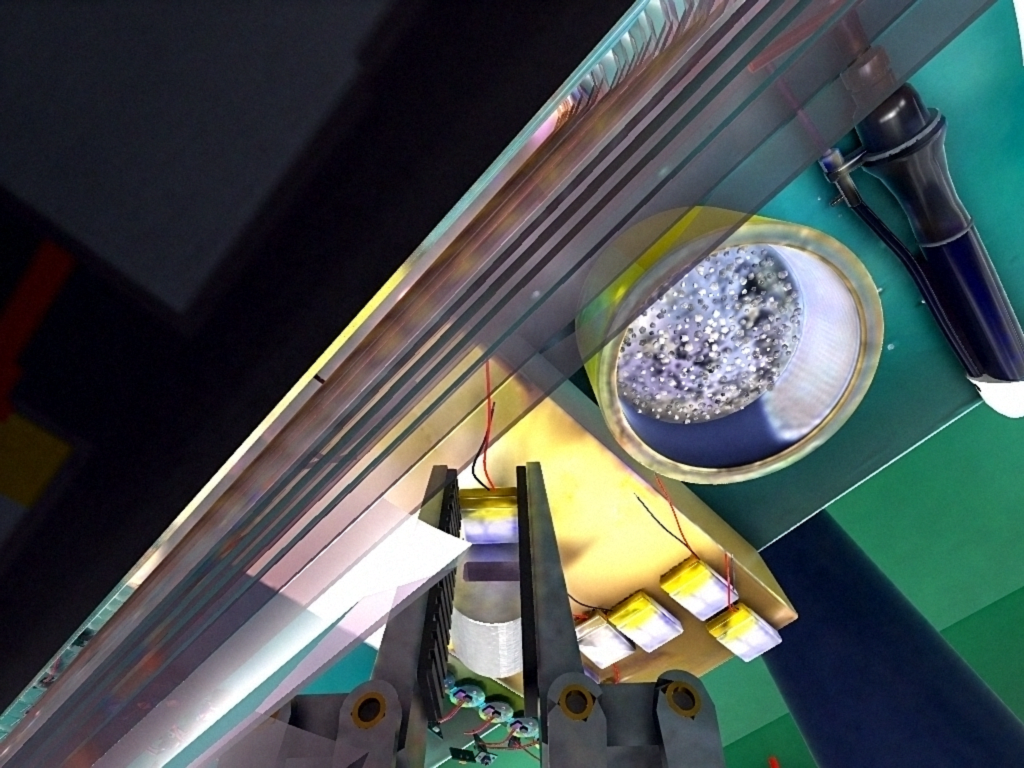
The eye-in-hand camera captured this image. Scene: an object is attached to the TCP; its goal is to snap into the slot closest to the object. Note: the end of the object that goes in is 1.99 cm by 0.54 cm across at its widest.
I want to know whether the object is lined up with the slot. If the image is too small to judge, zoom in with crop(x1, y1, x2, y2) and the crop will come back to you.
crop(350, 410, 570, 630)
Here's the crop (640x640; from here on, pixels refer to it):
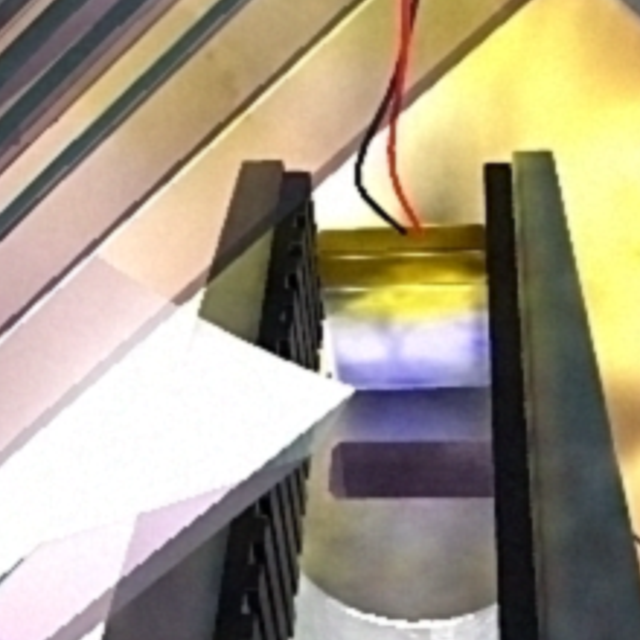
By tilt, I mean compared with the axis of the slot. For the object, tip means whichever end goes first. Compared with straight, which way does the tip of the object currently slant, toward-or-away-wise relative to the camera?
Away from the camera
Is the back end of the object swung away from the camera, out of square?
No
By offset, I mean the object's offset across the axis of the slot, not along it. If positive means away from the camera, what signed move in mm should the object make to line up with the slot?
-12 mm
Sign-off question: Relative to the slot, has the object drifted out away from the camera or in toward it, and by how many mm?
Out away from the camera, 12 mm
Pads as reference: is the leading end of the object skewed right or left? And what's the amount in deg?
0.2 degrees left
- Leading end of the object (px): [414, 370]
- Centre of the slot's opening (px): [423, 469]
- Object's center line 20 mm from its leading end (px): [405, 283]
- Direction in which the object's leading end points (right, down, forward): [0.02, 0.72, 0.69]
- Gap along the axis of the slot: 2 mm
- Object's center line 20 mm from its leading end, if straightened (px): [409, 264]
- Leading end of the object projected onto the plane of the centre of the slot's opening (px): [415, 379]
